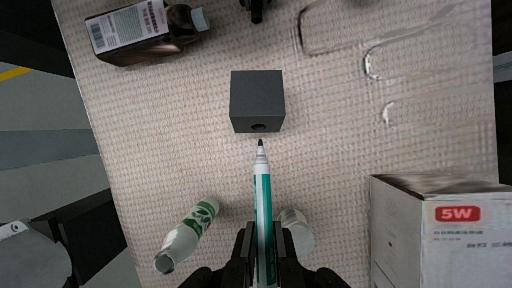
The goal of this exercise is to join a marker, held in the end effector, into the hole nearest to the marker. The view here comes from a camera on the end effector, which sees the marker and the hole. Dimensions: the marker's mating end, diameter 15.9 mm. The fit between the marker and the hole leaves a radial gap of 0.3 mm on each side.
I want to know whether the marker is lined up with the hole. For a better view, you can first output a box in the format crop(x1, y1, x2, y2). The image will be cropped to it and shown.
crop(210, 110, 310, 210)
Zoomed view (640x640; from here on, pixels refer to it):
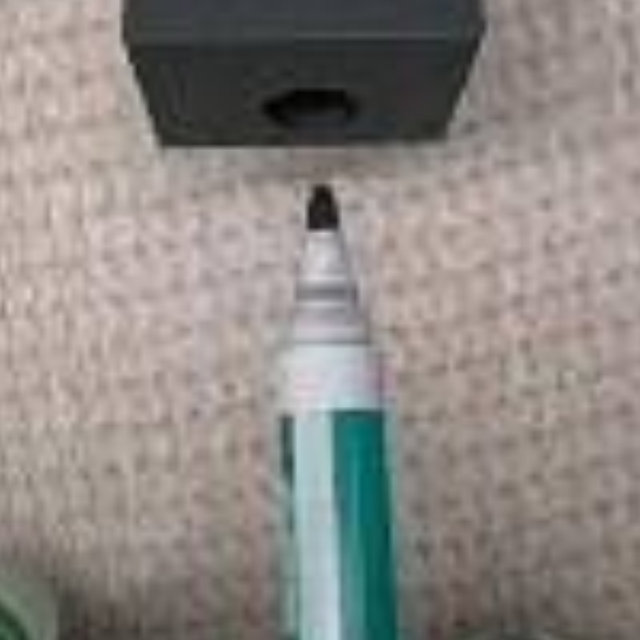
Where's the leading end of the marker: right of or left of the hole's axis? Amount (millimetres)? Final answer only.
Right, 1.2 mm
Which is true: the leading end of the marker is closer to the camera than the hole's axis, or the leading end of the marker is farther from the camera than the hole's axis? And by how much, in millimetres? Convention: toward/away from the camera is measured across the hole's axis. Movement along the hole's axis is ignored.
Hard to tell from this view: probably between 9.0 mm closer and 2.0 mm farther. I'd look again from closer, or from another side.
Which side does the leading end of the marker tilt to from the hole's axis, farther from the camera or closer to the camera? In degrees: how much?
Closer, 2 degrees
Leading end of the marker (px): (321, 184)
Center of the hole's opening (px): (311, 109)
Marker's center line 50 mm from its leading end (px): (336, 515)
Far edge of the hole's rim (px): (312, 129)
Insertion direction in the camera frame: [-0.02, -0.95, 0.31]
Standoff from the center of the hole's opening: 16.0 mm
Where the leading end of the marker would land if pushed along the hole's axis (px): (318, 92)
